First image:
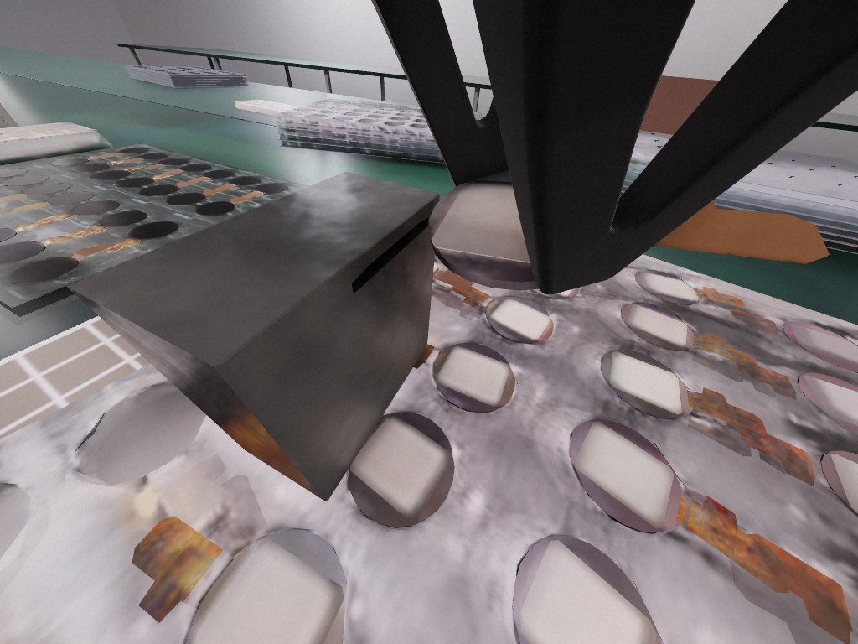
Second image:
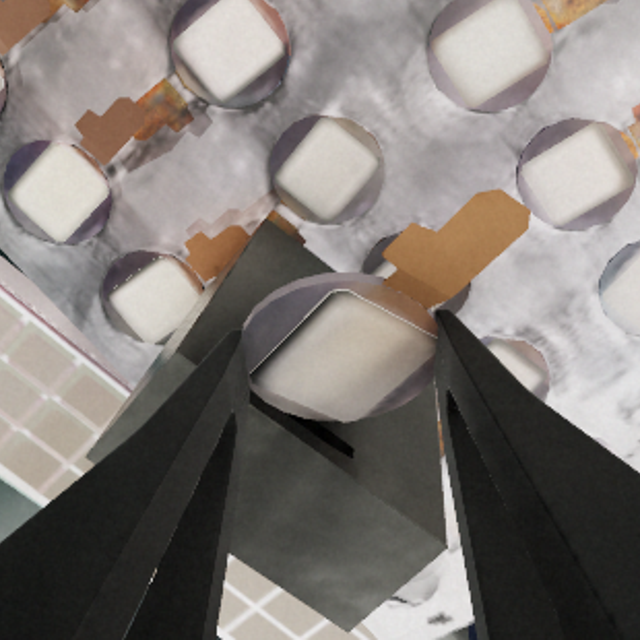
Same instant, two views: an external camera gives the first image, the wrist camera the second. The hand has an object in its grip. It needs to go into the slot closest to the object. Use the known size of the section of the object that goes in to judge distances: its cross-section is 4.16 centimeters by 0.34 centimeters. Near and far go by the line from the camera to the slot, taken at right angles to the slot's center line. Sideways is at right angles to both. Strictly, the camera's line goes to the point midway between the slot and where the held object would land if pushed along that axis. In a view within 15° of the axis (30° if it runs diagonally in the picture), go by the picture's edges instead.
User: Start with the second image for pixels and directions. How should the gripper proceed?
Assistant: Tilt the object's tail end 9.5° further from the camera, pivoting on its leading end. Roll it 14.4° clockwise, as seen from its tail end. Move the object 11.8 mm further from the camera. Then push it straight in.

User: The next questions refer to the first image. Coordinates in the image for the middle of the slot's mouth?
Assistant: [397, 248]

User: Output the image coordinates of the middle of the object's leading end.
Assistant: [434, 212]

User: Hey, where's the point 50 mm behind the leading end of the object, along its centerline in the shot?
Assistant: [671, 226]

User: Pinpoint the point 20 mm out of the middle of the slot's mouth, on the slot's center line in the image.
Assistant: [462, 267]

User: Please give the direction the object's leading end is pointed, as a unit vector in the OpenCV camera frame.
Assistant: [-0.91, -0.20, 0.36]

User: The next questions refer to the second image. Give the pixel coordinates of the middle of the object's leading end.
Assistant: [287, 408]

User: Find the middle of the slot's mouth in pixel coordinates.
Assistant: [286, 406]

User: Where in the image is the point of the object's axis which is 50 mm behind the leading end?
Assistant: [432, 266]

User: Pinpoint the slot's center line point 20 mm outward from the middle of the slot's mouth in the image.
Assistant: [337, 353]

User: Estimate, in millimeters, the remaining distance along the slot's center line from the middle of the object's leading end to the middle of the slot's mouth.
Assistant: 9.2 mm

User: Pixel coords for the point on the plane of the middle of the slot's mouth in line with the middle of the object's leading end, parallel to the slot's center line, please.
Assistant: [262, 433]

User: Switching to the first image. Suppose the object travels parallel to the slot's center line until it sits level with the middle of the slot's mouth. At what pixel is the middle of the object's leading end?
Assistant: [403, 204]

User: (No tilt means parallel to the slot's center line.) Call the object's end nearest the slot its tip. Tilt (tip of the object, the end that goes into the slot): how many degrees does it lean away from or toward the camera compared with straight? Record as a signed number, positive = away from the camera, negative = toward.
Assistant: 3.0°

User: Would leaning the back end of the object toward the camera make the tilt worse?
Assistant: Yes
